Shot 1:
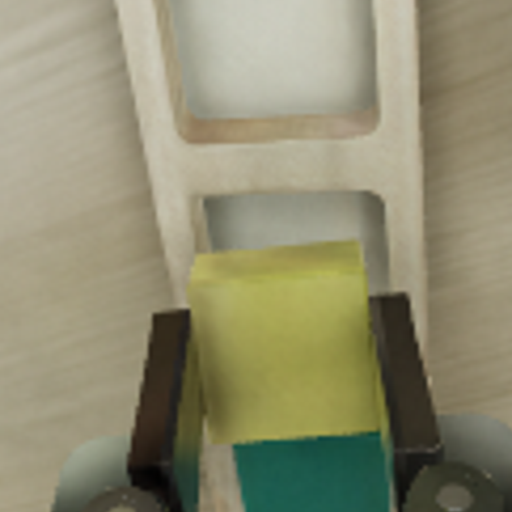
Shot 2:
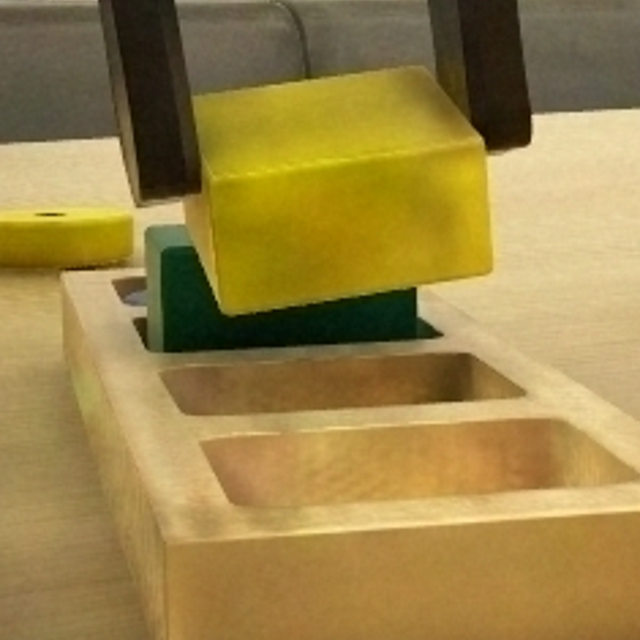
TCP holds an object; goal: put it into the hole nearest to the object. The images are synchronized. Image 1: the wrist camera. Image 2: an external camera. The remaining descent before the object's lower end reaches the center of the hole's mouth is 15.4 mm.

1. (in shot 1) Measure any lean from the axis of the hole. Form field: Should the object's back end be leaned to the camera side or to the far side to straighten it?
The back end should be leaned 15° to the far side.

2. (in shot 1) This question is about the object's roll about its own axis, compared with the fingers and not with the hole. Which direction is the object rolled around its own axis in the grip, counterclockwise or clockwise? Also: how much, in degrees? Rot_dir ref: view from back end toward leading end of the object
counterclockwise, 1°

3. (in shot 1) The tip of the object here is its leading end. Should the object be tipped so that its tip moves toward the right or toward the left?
Its tip should move toward the right.

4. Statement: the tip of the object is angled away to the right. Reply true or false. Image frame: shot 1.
false

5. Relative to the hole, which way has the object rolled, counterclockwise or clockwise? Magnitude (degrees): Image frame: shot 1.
counterclockwise, 1°

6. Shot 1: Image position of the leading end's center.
x=285, y=321

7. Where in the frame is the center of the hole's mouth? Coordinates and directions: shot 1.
x=293, y=273

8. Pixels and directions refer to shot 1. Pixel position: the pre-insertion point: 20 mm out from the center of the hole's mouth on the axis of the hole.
x=285, y=335

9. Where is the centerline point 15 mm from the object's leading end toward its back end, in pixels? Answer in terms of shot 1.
x=285, y=356

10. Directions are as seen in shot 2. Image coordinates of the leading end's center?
x=335, y=251

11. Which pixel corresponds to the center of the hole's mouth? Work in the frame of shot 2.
x=336, y=381

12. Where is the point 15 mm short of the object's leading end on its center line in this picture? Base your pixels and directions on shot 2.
x=323, y=131

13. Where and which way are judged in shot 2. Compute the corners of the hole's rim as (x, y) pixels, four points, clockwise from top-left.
x=155, y=366, x=468, y=349, x=535, y=397, x=182, y=418

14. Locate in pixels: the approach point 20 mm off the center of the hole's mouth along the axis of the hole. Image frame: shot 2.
x=331, y=213

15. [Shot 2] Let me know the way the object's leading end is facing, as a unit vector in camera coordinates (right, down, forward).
[0.07, 0.94, 0.33]

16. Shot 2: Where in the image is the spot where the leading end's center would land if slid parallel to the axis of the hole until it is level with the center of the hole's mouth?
x=339, y=380

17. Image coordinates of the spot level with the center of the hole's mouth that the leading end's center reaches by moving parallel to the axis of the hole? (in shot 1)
x=292, y=275
